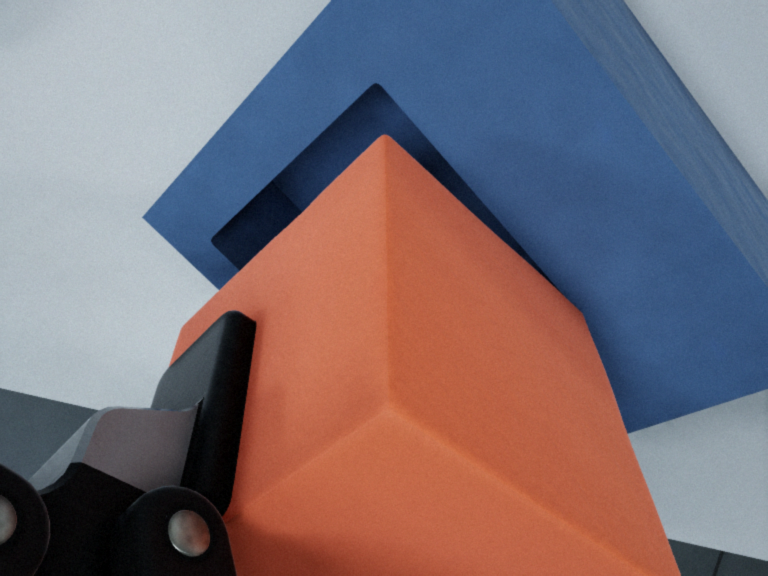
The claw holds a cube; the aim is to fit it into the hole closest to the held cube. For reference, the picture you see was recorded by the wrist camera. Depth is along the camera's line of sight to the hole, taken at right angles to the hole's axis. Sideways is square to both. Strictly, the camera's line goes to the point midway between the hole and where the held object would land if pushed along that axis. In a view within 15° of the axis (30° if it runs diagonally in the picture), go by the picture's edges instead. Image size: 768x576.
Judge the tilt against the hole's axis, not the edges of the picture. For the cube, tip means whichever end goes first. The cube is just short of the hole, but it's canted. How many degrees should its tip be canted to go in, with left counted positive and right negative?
-18°

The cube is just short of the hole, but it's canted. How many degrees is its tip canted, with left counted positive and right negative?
+18°

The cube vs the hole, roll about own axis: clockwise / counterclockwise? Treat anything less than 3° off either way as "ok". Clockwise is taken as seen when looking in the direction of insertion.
ok

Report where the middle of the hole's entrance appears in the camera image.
[374, 269]

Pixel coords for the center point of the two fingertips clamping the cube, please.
[346, 415]

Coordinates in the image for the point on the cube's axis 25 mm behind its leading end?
[384, 409]

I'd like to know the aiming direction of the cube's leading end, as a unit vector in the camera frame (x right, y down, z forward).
[-0.02, -0.62, 0.79]

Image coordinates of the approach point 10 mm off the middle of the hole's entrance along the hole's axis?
[359, 294]

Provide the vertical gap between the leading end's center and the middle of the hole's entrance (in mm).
14

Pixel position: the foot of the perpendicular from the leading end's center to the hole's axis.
[352, 305]

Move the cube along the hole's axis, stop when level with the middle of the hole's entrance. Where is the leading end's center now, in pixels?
[402, 282]

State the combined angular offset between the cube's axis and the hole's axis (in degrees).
20
